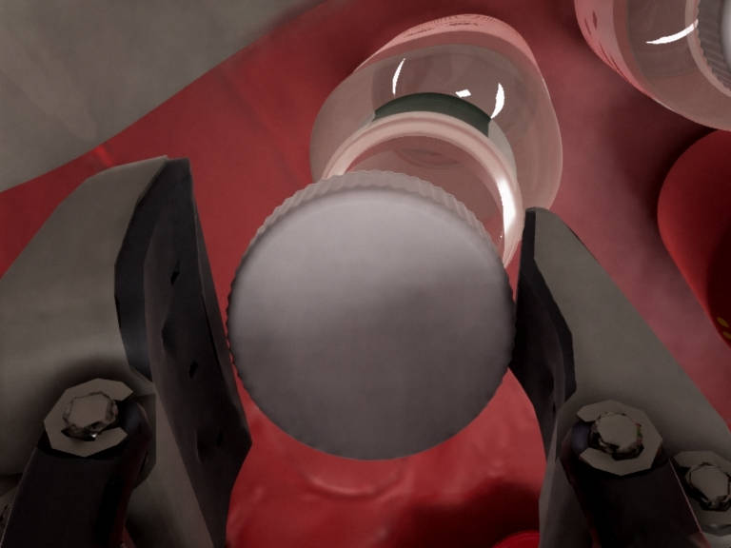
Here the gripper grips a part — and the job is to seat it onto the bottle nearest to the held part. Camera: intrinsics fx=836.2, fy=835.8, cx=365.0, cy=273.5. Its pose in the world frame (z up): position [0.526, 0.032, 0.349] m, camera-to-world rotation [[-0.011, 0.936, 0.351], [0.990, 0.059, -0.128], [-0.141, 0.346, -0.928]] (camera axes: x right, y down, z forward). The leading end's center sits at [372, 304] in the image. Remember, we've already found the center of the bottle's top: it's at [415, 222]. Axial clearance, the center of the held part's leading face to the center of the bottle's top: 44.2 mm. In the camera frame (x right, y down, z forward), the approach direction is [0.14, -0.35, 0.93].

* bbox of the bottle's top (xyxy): [317, 122, 516, 313]
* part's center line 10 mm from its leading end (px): [370, 325]
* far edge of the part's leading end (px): [335, 423]
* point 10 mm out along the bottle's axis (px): [411, 237]
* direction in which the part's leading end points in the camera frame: [0.03, -0.26, 0.97]
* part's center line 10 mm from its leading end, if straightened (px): [362, 330]
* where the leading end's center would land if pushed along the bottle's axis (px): [401, 220]
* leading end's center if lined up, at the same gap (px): [391, 305]
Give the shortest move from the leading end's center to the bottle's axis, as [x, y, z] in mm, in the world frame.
[0.1, 2.9, 0.0]
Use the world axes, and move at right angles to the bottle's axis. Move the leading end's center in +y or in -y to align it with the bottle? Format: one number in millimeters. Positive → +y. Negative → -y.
2.9
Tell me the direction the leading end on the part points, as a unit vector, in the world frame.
[0.10, -0.11, -0.99]
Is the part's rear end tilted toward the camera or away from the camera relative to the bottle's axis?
toward
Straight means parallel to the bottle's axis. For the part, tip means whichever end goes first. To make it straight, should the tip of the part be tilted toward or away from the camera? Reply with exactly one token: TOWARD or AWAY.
TOWARD
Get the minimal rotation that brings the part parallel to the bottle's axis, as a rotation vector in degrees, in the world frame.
[6, 5, 0]
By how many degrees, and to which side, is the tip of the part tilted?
4.6° to the left
